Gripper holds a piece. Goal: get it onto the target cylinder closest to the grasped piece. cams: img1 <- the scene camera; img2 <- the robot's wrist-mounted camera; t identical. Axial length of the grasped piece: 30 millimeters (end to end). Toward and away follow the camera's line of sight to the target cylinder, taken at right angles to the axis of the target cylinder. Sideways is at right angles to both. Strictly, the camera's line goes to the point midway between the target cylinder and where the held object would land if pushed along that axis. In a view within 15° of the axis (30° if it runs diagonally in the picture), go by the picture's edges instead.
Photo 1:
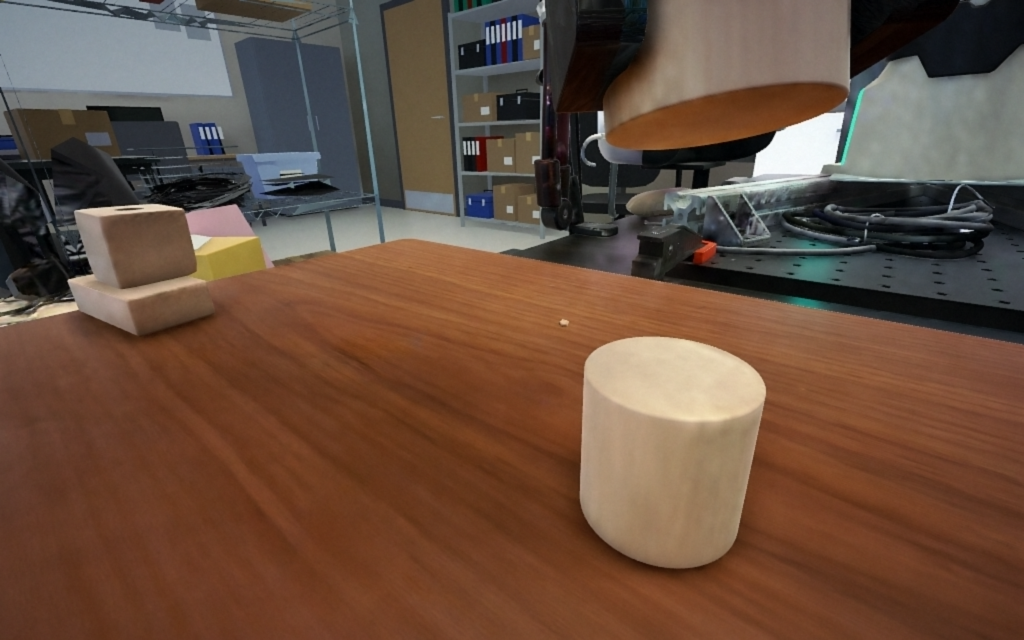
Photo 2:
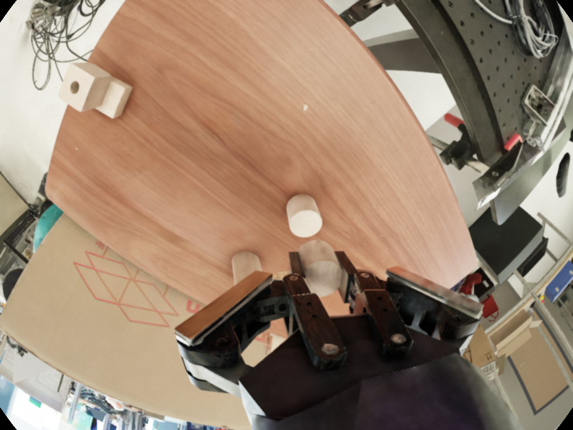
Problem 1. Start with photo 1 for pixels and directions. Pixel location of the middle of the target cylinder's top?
(670,370)
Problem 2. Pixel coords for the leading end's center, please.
(715,124)
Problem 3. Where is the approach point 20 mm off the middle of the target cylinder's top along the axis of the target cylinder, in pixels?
(683,254)
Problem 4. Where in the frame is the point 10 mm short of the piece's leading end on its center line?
(713,43)
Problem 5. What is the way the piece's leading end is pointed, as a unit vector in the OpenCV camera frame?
[0.09, 0.99, 0.14]
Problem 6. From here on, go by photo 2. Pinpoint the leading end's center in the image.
(315,257)
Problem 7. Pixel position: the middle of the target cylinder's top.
(306,224)
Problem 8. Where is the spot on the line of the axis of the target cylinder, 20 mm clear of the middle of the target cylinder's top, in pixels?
(310,238)
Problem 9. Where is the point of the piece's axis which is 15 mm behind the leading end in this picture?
(318,267)
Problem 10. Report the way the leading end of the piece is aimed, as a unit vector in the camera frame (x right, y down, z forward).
[-0.05, -0.32, 0.94]
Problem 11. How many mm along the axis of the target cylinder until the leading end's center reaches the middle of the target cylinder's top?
38.2 mm
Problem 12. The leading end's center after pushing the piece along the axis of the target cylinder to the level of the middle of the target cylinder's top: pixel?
(306,227)
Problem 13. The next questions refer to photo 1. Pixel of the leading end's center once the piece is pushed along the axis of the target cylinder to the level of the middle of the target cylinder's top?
(682,378)
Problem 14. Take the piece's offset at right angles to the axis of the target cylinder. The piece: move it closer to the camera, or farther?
Farther
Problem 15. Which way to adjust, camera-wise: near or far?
Far.
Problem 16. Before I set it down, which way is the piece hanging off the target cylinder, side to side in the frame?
Right
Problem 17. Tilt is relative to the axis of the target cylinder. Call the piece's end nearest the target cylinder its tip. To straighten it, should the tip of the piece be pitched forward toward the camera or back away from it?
The tip should be pitched back away from the camera.
